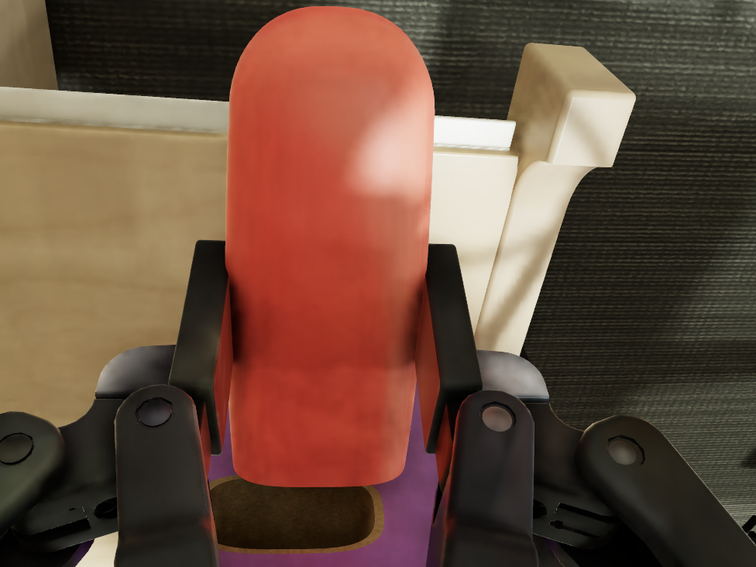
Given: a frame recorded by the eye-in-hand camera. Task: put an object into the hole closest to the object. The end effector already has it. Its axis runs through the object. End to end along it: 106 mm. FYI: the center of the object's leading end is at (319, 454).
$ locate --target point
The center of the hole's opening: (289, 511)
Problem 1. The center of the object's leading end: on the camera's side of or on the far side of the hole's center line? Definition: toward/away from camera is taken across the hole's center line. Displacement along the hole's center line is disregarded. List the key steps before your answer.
Leading end at (319, 454), hole at (289, 511)
Gap along the axis ≈ 15.8 mm
Pushed straight in, it lands at (317, 494)
Its miss has a component of 17.4 px away from the camera
Scale that way ≈ 3.32 px/mm
Offset = 17.4 / 3.32 = 5.2 mm
So: far side
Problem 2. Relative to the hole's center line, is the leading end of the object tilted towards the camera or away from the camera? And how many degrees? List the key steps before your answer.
If it were straight, the object would be seen about 40° from end-on
It's seen about 39° from end-on
Its back end leans 40 - 39 = 1° towards the camera, so its leading end points away from the camera
So: away, 1°
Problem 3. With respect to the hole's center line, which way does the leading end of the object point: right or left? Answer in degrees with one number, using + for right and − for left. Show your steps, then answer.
Leading end at (319, 454)
50 mm back along its center line: (325, 296)
If it were straight, that would be at (330, 294)
The difference has a component of 5.4 px left
At about 4.91 px/mm, that's 5.4 / 4.91 = 1.1 mm
Its back end leans asin(1.1 / 50) = 1° that way, so its leading end points right
So: 1
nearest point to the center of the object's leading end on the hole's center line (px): (290, 471)
